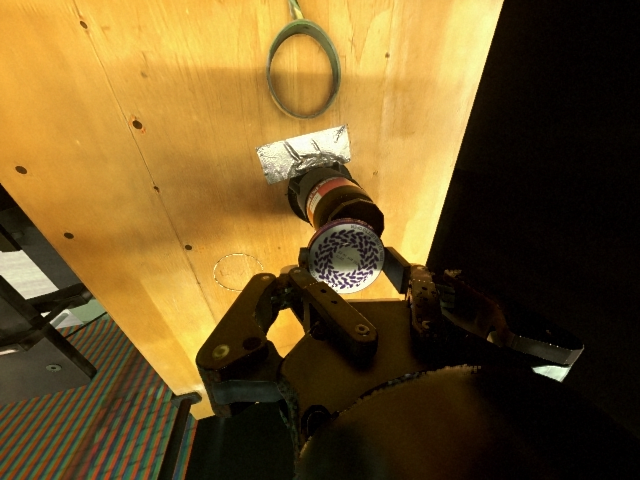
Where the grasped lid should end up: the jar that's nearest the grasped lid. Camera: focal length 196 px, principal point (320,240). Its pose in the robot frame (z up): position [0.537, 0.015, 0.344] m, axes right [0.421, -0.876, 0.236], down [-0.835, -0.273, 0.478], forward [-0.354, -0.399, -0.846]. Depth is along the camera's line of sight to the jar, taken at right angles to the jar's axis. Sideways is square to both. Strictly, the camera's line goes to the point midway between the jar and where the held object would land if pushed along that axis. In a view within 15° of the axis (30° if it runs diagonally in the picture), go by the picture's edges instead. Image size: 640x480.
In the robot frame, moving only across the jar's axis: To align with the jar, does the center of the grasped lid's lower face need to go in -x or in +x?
+x
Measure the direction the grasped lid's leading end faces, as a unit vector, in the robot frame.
[-0.08, -0.22, -0.97]
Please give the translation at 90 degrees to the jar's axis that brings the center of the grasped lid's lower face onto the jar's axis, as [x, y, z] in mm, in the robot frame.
[17.4, -14.9, 0.0]
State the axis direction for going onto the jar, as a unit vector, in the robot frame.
[0.00, 0.00, -1.00]
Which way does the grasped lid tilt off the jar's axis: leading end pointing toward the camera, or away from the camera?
away
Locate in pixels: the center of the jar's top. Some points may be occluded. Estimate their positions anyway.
(356,230)
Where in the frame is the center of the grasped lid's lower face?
(344,256)
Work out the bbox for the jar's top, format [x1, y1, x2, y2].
[326, 201, 384, 256]
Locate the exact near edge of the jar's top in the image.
(340,208)
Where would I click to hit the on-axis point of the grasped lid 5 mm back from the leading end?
(345,258)
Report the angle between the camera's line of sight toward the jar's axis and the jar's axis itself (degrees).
36°
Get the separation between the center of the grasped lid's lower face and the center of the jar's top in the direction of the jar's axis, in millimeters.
25.6 mm
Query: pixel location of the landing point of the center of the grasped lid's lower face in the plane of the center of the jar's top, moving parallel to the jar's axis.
(335,241)
